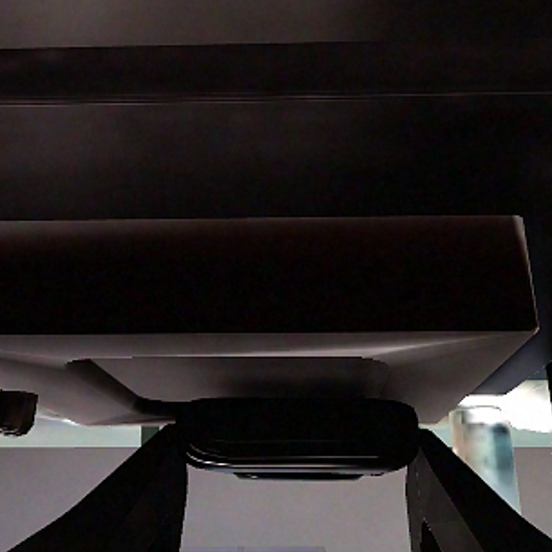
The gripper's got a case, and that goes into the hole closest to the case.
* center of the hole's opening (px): [240, 393]
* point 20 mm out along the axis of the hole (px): [235, 519]
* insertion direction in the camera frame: [0.00, -0.92, 0.40]
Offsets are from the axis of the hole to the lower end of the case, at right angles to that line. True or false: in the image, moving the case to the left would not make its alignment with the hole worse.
True
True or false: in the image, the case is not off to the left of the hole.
True
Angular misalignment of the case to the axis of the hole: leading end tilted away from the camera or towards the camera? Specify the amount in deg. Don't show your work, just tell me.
towards, 3°
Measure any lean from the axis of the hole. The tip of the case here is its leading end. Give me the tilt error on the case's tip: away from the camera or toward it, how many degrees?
Toward the camera, 3°
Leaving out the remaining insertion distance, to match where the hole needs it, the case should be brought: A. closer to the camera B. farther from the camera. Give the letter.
A
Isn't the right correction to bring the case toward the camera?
Yes
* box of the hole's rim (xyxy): [45, 355, 395, 417]
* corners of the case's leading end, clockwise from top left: [167, 395], [424, 397], [392, 425], [211, 423]
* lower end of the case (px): [299, 412]
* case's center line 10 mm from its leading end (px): [298, 471]
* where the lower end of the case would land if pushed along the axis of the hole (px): [299, 401]
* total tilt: 3°
